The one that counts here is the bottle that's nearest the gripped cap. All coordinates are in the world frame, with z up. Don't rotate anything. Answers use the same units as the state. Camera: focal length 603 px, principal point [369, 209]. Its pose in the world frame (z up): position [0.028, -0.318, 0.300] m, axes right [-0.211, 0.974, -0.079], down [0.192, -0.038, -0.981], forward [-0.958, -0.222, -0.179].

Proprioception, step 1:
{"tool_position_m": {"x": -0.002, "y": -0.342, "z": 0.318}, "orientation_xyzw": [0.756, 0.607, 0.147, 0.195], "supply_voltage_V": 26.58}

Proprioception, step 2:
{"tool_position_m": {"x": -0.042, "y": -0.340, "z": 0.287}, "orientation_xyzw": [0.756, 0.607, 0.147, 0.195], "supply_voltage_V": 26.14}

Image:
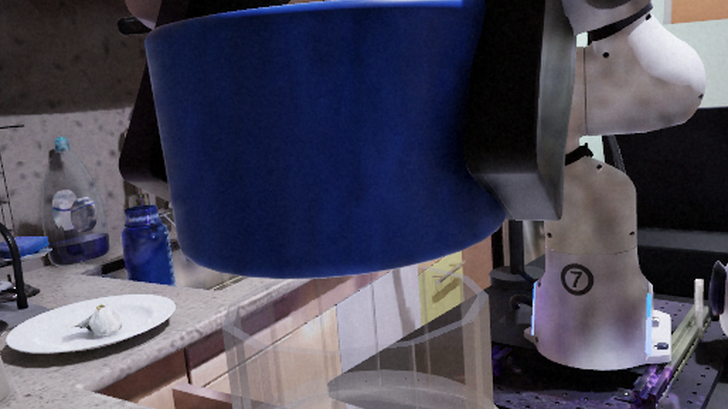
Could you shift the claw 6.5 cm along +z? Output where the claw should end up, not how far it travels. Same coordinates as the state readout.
{"x": -0.042, "y": -0.340, "z": 0.352}
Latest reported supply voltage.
26.14 V
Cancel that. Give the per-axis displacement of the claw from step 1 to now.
{"x": -0.040, "y": 0.002, "z": -0.031}
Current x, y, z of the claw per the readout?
{"x": -0.042, "y": -0.340, "z": 0.287}
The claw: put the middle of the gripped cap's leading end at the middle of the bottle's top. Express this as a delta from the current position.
{"x": -0.002, "y": 0.000, "z": -0.011}
